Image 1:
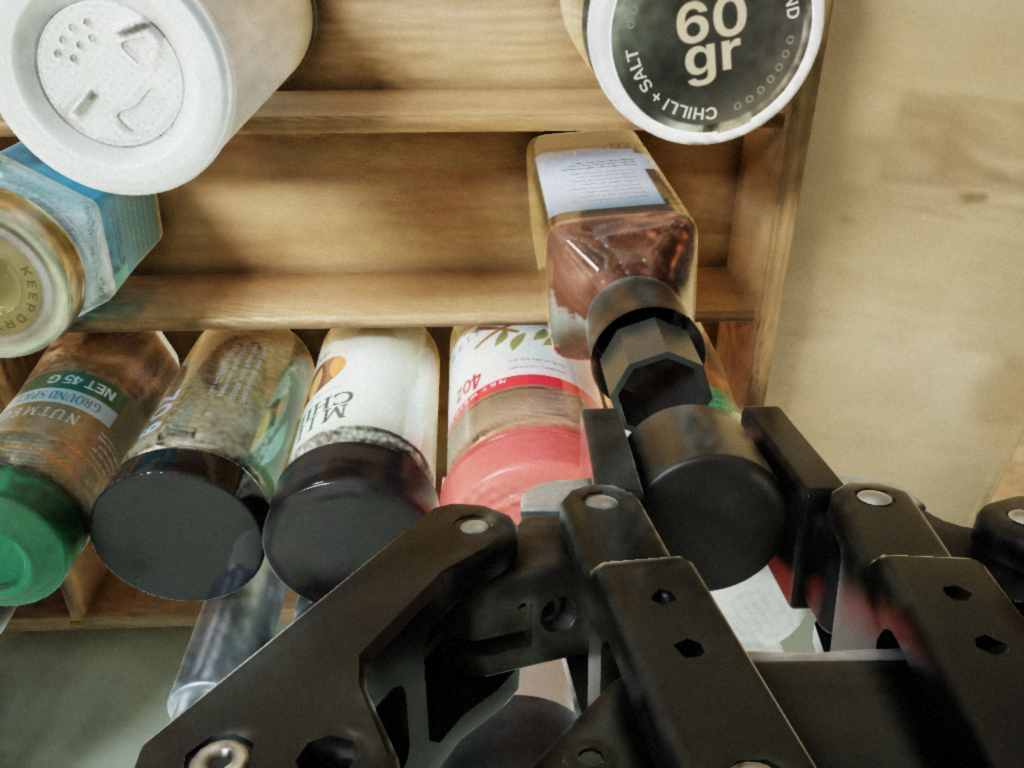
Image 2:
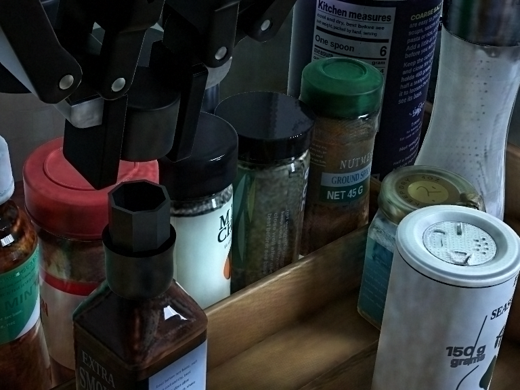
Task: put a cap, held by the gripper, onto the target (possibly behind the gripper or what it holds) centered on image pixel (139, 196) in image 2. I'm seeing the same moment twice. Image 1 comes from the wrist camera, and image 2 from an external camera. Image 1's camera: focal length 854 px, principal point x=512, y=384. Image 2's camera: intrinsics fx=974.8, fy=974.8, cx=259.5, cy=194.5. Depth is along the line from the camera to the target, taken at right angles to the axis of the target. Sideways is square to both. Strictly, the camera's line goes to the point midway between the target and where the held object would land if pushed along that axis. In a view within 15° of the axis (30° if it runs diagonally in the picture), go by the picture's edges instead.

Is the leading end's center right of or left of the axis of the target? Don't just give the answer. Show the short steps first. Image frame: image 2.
Leading end at x=133, y=138, target at x=139, y=196
Gap along the axis ≈ 22.1 mm
Pushed straight on, it lands at x=134, y=194
Its miss has a component of 4.3 px left
Scale that way ≈ 2.95 px/mm
Offset = 4.3 / 2.95 = 1.5 mm
Answer: left

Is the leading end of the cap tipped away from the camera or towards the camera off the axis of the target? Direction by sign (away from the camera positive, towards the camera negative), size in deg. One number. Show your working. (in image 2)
If it were straight, the cap would be seen about 59° from end-on
It's seen about 55° from end-on
Its back end leans 59 - 55 = 4° towards the camera, so its leading end points away from the camera
Answer: 4

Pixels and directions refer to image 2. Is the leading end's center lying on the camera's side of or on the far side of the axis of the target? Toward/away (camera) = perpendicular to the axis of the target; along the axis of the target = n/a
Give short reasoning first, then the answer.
Image 2: leading end at x=133, y=138, target at x=139, y=196
Image 1: leading end at x=685, y=467, target at x=660, y=397
Let g be the gap along the axis, d the offset away from image 2's camera, and s the offset to the right in image 2
s ≈ -1.4 mm
In image 2 it looks 19.0 mm out along the axis: 0.83 g + 0.56 d = 19.0
In image 1 it looks -0.2 mm across the axis (right is positive): -0.84 d - 0.53 s = -0.2
Solving: g = 22.1 mm, d = 1.1 mm
Answer: far side
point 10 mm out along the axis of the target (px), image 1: x=670, y=423
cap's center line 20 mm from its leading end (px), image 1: x=709, y=527
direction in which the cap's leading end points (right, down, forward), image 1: [-0.01, -0.40, 0.92]
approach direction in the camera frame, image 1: [-0.04, -0.51, 0.86]
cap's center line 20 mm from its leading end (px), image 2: x=138, y=87
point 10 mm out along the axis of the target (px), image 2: x=138, y=171
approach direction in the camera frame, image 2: [-0.06, 0.83, 0.56]
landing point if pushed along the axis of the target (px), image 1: x=662, y=404
